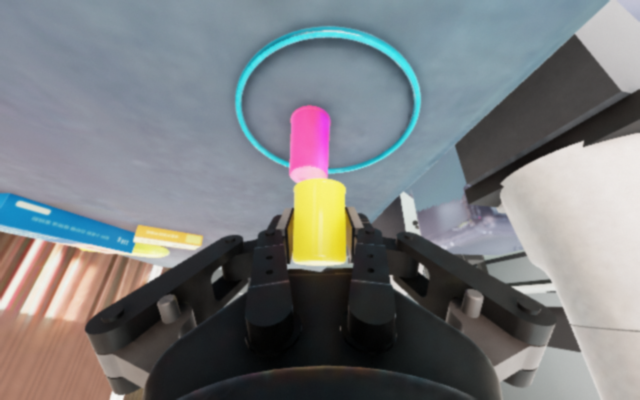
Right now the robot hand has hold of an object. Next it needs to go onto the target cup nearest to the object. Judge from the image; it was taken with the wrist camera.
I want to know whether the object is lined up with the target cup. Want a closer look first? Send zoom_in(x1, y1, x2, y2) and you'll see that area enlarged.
zoom_in(250, 130, 410, 290)
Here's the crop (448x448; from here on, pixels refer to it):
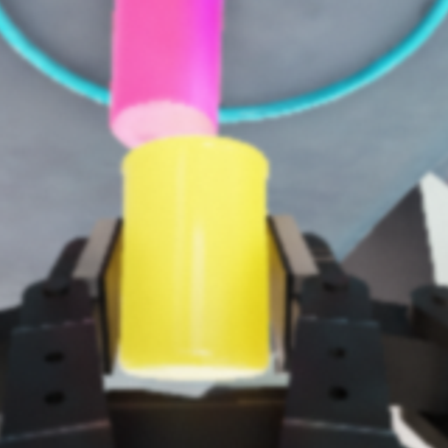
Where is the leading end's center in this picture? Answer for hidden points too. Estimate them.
(195, 167)
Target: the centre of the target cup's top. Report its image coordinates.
(164, 132)
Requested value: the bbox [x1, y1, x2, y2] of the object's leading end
[123, 134, 267, 194]
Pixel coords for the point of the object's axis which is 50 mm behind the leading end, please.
(194, 367)
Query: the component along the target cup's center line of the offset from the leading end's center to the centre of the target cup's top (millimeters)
9.4 mm
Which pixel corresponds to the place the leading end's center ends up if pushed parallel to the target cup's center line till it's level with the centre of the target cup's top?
(195, 136)
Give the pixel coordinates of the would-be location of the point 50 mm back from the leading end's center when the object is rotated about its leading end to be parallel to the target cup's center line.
(192, 365)
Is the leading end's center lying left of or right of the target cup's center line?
right
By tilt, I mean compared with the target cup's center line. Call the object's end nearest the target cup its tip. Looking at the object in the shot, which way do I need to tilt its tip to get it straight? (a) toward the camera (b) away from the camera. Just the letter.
b
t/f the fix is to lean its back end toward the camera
true
